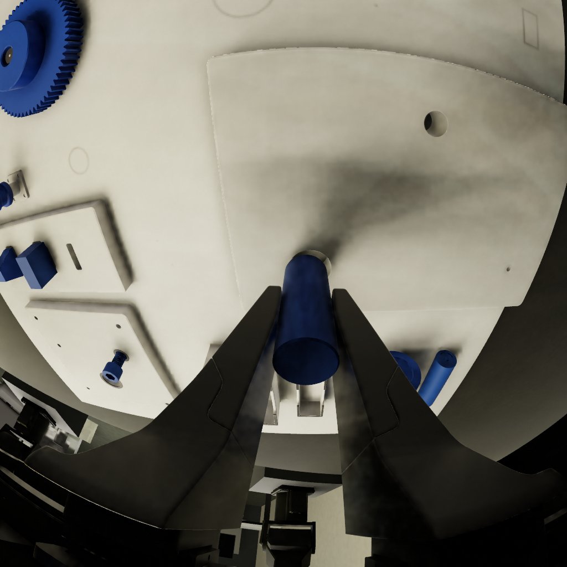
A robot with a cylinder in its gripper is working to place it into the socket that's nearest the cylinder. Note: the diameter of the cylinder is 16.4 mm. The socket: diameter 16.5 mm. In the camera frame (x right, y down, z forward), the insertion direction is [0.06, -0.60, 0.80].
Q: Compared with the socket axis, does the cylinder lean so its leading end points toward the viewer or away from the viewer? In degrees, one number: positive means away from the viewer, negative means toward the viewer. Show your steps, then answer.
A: Leading end at [305, 273]
30 mm back along its center line: [306, 319]
If it were straight, that would be at [305, 329]
The difference has a component of 9.9 px toward the viewer
At about 2.36 px/mm, that's 9.9 / 2.36 = 4.2 mm
Its rear end leans asin(4.2 / 30) = 8° that way, so its leading end points away from the viewer
Answer: 8
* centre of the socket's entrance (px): [310, 268]
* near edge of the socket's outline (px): [309, 250]
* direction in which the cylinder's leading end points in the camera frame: [0.07, -0.48, 0.88]
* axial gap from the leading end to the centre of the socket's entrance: 4.2 mm
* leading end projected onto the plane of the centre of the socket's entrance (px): [305, 267]
